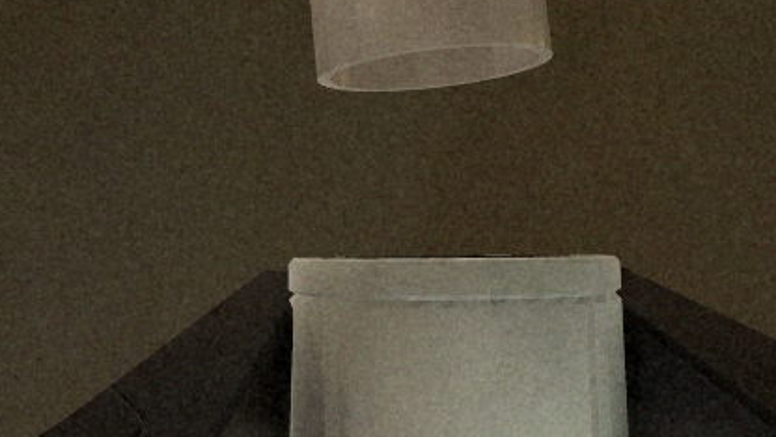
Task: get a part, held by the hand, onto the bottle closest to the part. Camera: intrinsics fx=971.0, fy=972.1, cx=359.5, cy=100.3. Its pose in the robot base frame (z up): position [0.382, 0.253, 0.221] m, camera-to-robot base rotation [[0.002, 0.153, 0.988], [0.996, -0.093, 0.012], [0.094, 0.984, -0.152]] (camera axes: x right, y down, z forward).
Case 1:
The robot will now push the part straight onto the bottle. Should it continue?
No. Swing the part's tail end 4.9° right, pivoting on its leading end. Move the part 2.9 mm away from the camera. Then push it straight on.
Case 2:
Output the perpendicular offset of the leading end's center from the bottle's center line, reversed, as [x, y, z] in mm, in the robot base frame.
[2.9, 0.6, 0.0]
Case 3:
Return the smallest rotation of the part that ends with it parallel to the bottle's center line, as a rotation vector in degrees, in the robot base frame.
[-5, 0, 0]
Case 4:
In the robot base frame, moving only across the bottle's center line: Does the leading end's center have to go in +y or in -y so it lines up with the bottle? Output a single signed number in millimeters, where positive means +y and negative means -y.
0.6
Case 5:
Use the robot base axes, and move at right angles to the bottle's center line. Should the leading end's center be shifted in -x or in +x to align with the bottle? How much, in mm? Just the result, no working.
2.9 mm +x
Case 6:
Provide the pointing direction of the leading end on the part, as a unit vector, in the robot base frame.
[0.00, 0.08, -1.00]
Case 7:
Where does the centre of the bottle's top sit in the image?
(434, 70)
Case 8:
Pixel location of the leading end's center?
(451, 256)
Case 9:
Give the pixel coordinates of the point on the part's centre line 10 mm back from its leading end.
(453, 359)
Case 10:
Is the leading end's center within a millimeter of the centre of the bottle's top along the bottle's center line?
no
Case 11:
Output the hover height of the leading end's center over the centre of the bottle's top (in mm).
19.4
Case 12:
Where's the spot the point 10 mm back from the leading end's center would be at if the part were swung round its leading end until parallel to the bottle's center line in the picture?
(462, 359)
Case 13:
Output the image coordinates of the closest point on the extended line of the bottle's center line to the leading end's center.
(454, 255)
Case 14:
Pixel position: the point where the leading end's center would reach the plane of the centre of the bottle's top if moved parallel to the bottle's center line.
(431, 65)
